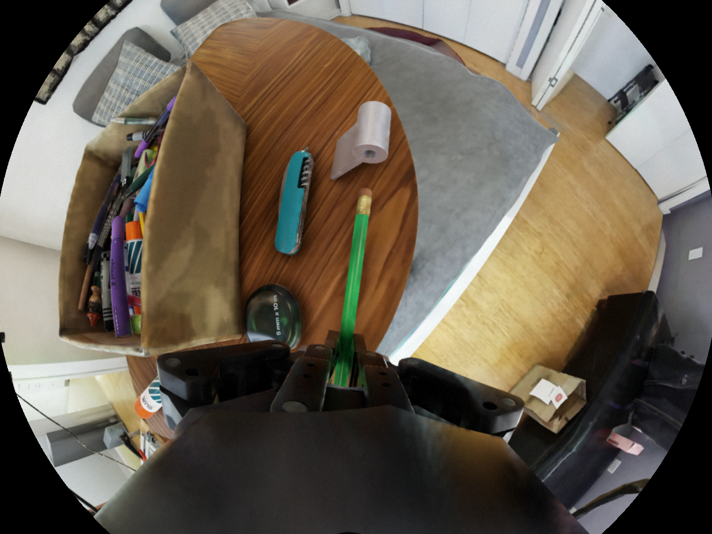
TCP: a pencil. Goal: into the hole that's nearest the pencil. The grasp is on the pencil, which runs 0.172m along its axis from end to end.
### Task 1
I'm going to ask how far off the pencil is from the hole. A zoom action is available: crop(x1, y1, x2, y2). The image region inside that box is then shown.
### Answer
crop(310, 110, 430, 230)
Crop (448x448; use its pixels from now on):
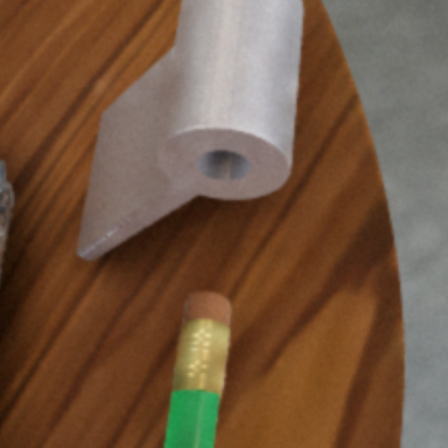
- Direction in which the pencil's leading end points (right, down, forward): [0.13, -0.99, 0.11]
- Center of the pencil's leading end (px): [209, 298]
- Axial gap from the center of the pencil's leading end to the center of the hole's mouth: 26.5 mm
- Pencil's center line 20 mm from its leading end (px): [195, 401]
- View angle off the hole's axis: 56.9°
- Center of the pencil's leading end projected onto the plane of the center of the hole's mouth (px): [224, 176]
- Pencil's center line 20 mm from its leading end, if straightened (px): [196, 401]
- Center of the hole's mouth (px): [223, 165]
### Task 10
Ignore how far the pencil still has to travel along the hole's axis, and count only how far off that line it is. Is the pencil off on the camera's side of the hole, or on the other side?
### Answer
the other side
